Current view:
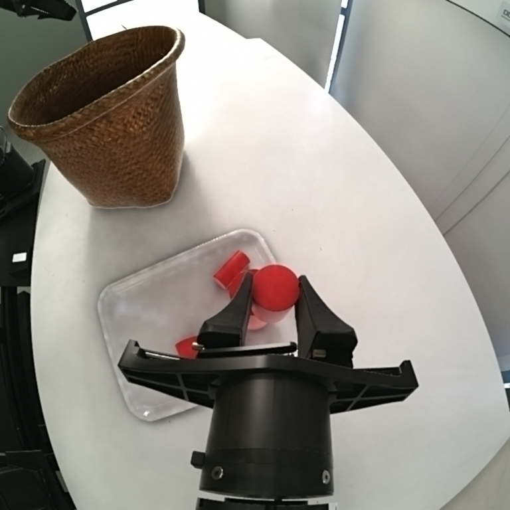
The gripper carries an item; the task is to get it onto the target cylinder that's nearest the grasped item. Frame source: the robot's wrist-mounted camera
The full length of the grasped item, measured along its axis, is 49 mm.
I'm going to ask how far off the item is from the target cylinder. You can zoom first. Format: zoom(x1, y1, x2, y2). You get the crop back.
zoom(210, 250, 340, 380)
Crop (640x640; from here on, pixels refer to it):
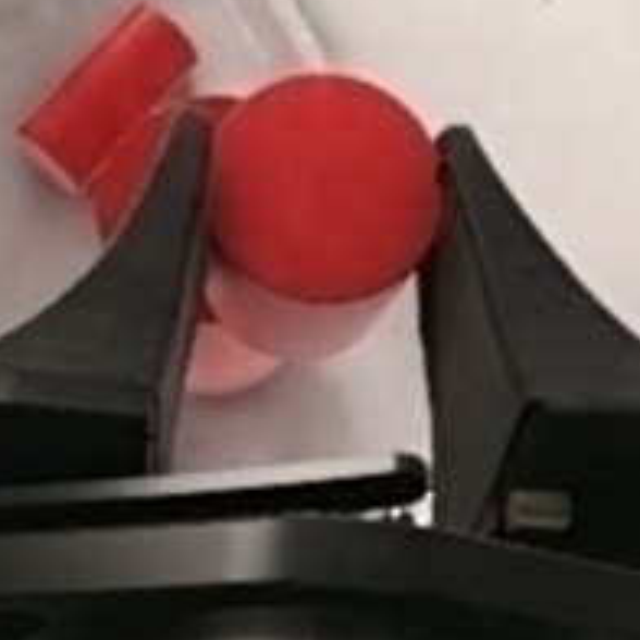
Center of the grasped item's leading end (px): (299, 266)
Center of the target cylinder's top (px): (216, 205)
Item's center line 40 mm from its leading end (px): (319, 202)
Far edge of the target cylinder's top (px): (236, 94)
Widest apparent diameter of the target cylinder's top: 242 px
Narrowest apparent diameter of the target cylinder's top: 228 px
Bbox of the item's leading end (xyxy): [202, 174, 394, 361]
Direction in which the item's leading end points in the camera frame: [-0.02, 0.42, 0.91]
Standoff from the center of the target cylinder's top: 4.5 mm
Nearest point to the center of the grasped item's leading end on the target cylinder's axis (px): (216, 198)
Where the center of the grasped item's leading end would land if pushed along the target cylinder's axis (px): (297, 272)

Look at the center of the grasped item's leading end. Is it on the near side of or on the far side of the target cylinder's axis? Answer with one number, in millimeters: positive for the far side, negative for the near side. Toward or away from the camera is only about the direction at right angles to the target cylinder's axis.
-10.1

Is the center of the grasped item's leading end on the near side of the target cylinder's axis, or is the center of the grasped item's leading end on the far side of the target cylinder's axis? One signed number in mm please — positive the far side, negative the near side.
-10.1

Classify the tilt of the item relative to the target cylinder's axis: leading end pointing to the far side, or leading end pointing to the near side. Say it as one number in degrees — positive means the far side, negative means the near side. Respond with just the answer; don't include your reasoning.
0

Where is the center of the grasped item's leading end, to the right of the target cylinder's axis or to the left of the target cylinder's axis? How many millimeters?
Right, 16.8 mm
